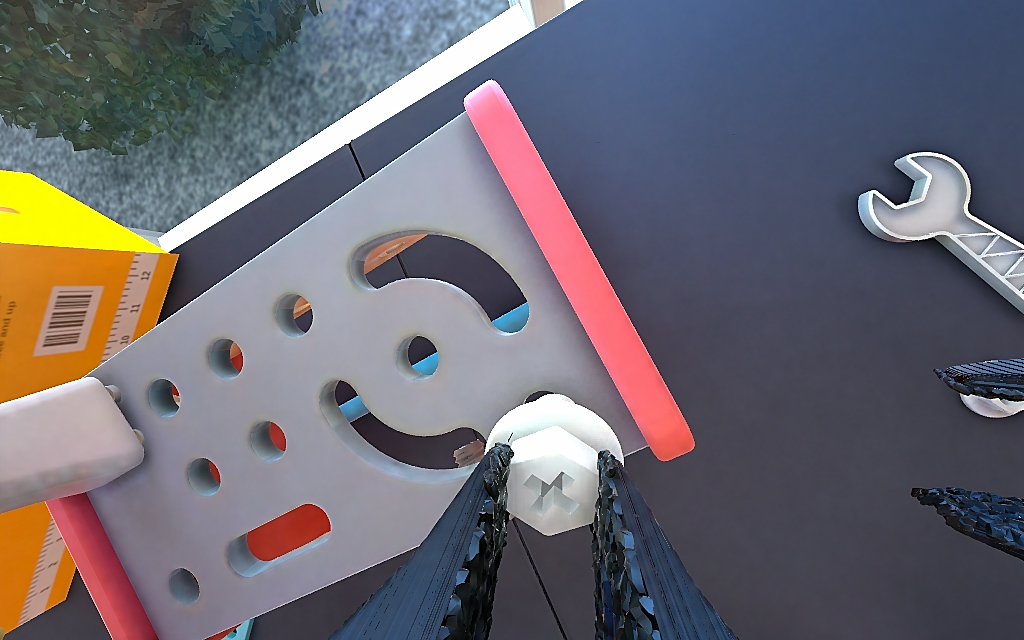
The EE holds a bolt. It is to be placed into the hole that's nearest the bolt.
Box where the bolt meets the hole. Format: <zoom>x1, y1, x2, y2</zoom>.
<zoom>460, 370, 630, 540</zoom>
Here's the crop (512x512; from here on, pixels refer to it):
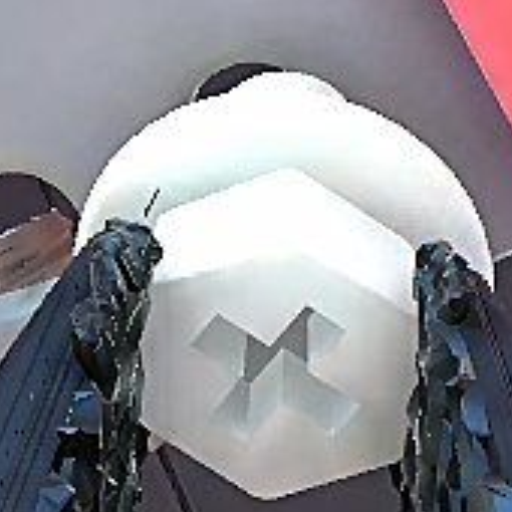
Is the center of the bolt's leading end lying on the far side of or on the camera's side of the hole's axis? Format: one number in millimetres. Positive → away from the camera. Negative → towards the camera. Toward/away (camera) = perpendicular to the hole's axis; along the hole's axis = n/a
-4
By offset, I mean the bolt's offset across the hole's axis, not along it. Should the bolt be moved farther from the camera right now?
Yes
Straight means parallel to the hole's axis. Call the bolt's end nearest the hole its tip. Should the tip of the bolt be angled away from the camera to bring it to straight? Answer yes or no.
yes
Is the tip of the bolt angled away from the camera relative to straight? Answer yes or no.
no
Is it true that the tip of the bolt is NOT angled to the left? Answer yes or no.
no
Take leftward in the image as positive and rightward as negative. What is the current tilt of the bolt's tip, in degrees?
7°
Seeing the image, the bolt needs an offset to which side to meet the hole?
The left
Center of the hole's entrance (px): (253, 134)
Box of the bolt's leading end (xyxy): [221, 66, 355, 184]
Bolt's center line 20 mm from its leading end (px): (284, 245)
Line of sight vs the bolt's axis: 30 degrees
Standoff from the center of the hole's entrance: 5 mm
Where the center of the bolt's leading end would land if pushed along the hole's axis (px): (291, 113)
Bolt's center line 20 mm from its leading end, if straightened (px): (269, 196)
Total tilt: 13 degrees
